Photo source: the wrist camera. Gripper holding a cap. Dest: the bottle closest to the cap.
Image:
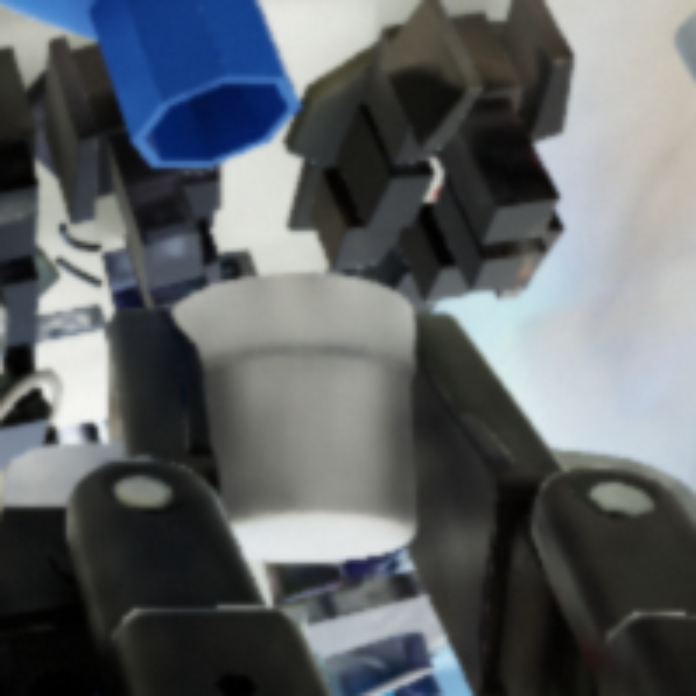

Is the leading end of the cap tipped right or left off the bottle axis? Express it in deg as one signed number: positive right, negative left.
15

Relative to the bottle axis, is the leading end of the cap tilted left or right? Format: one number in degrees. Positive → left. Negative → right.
-15
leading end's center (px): [289, 317]
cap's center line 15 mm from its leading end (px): [299, 459]
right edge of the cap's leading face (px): [412, 307]
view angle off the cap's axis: 70°
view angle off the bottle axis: 62°
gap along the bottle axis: 24.5 mm
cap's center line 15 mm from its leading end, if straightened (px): [339, 452]
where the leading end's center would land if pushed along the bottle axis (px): [218, 123]
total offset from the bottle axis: 0.2 mm
